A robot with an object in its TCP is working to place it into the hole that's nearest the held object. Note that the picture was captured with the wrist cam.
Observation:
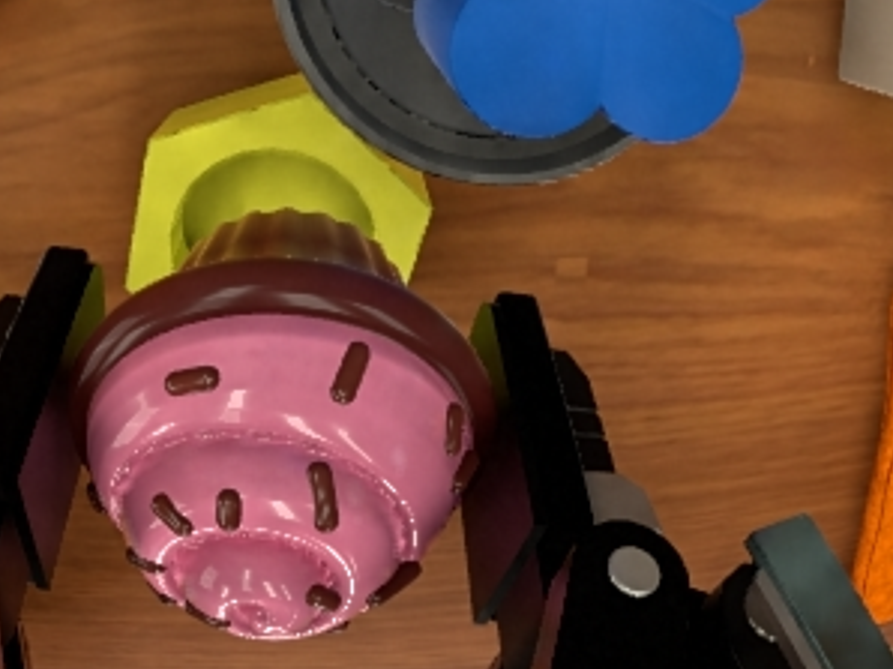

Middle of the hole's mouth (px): (272, 249)
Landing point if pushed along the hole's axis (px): (301, 209)
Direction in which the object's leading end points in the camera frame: [0.03, -0.66, 0.75]
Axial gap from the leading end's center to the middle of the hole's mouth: 37.9 mm
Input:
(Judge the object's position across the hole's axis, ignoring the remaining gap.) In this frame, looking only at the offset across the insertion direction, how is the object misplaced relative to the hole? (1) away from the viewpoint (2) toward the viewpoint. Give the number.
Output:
2
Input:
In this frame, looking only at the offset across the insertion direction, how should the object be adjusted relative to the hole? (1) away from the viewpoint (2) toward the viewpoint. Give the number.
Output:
1
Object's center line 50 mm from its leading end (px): (267, 616)
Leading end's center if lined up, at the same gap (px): (252, 348)
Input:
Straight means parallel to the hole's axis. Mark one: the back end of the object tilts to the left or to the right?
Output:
right
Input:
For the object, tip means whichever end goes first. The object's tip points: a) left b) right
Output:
a
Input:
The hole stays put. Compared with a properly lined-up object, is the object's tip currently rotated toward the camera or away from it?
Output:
The tip is rotated 12.6° toward the camera.
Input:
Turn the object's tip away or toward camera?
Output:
away
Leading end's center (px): (290, 300)
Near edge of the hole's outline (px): (288, 149)
